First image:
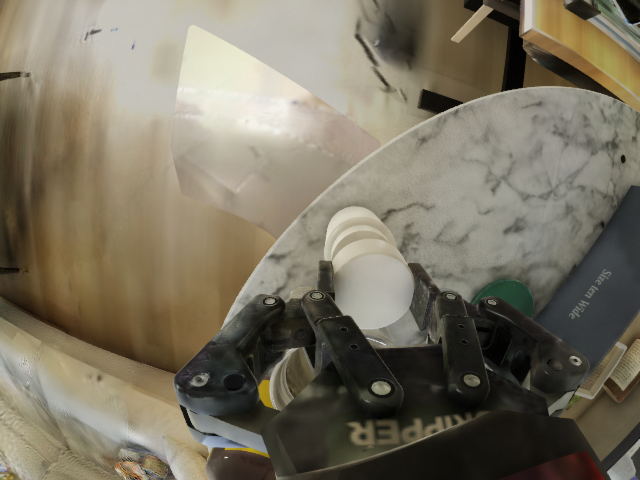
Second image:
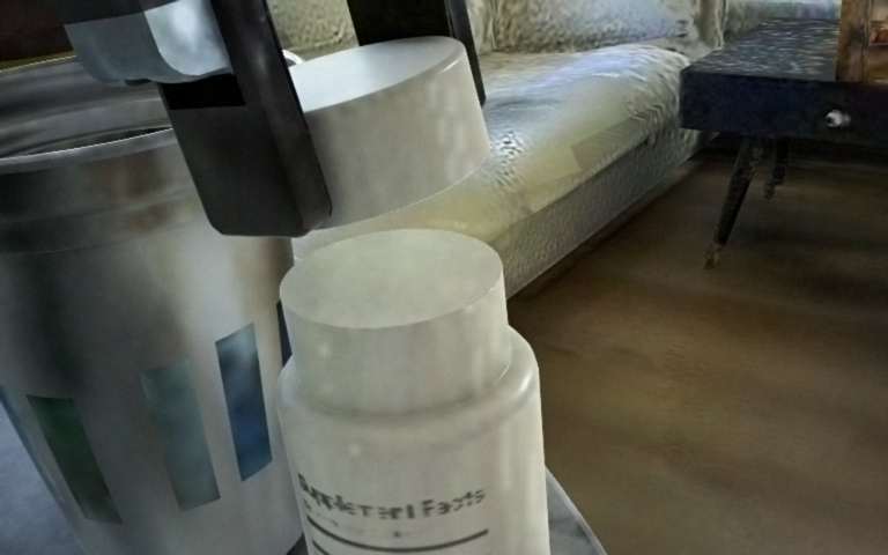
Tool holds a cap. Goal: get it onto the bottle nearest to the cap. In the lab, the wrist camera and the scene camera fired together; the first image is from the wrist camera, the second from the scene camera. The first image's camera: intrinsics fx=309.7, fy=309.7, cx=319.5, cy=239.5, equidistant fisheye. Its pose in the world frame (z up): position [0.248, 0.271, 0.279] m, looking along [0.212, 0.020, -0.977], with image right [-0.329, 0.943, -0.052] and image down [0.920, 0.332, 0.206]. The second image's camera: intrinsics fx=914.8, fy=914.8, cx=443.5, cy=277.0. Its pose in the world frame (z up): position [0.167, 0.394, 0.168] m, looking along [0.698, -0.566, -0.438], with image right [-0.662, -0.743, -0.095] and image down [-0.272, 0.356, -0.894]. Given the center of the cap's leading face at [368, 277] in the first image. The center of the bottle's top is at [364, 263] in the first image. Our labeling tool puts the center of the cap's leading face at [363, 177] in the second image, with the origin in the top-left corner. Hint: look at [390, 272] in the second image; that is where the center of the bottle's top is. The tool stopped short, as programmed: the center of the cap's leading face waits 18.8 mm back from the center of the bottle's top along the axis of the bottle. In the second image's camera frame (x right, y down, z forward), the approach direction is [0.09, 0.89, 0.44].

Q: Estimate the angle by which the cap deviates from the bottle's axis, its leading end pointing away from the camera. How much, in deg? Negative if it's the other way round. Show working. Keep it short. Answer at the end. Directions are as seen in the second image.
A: If it were straight, the cap would be seen about 71° from end-on
It's seen about 73° from end-on
Its rear end leans 73 - 71 = 2° further from the camera, so its leading end points nearer to the camera
Final answer: -2
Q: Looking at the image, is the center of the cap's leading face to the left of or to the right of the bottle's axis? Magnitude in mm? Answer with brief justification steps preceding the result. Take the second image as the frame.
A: Leading end at [363, 177], bottle at [390, 272]
Gap along the axis ≈ 18.8 mm
Pushed straight on, it lands at [377, 272]
Its miss has a component of 13.4 px to the left
Scale that way ≈ 5.39 px/mm
Offset = 13.4 / 5.39 = 2.5 mm
Final answer: 2.5 mm left
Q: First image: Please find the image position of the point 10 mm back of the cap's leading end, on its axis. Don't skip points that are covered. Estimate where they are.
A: [370, 285]
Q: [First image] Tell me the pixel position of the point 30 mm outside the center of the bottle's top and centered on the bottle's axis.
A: [368, 279]
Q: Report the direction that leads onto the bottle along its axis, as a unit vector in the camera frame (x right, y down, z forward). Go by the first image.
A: [0.05, -0.21, 0.98]
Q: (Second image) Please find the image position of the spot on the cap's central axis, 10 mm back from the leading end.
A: [347, 124]
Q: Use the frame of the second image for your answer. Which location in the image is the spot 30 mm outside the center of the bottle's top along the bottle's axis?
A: [369, 115]
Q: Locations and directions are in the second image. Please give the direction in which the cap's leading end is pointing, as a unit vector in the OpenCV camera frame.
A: [0.25, 0.88, 0.41]
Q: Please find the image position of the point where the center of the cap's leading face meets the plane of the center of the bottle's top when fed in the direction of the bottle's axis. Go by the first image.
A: [365, 267]
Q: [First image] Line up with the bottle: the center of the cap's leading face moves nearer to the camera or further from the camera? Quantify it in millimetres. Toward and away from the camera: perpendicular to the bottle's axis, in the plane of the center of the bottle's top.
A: 2.6 mm nearer
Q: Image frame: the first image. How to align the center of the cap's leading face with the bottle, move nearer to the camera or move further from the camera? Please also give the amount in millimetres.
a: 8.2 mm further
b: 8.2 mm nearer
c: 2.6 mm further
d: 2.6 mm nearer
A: d
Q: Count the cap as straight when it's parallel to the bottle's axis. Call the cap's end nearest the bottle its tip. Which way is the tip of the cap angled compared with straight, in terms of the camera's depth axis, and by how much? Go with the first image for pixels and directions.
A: Toward the camera, 9°
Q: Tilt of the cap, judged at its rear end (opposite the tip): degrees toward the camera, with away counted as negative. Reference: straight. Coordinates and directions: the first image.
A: -9°
